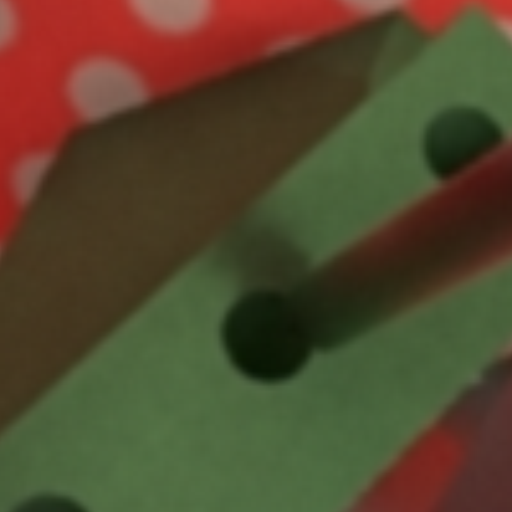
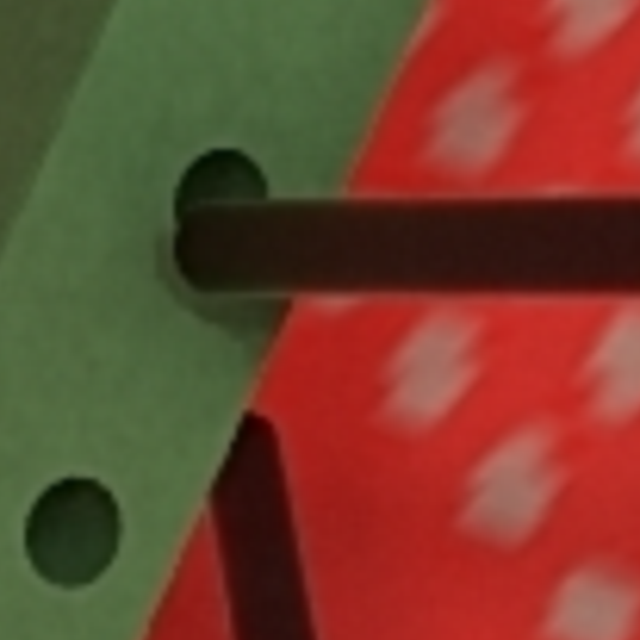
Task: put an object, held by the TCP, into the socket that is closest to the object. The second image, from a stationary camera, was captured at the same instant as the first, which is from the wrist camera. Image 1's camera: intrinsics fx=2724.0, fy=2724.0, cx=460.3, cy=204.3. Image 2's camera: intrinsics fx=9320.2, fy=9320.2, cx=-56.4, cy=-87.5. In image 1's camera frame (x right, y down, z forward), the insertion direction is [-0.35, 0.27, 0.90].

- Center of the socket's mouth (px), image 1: [267, 336]
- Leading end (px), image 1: [322, 311]
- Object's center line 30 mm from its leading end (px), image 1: [452, 235]
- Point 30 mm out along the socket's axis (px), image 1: [419, 215]
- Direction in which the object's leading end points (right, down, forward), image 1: [-0.29, 0.18, 0.94]
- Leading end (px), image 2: [211, 247]
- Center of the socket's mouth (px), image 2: [221, 204]
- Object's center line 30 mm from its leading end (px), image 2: [527, 246]
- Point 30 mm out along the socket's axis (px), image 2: [521, 265]
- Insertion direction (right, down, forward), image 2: [-0.51, -0.08, 0.86]
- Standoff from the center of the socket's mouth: 2.8 mm
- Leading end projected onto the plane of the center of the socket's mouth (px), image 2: [184, 242]
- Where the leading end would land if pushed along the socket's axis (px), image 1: [309, 321]
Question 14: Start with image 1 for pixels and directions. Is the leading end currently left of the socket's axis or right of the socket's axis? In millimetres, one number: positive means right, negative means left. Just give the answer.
2.9
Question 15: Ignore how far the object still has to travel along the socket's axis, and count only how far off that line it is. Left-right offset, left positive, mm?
-2.9 mm
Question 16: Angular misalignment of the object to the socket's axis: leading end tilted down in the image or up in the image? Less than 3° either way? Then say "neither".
Up
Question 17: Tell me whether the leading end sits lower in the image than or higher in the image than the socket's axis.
Higher
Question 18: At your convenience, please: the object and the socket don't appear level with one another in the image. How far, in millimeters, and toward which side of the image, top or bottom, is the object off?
Toward the top, 1.3 mm
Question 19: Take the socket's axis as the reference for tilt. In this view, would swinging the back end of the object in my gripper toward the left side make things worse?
Yes
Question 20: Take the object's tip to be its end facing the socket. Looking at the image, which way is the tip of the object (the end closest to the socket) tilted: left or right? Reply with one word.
right
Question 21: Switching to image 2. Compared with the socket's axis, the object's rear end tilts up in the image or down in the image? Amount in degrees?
Up, 7°
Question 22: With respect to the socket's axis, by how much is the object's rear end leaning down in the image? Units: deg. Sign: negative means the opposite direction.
-7
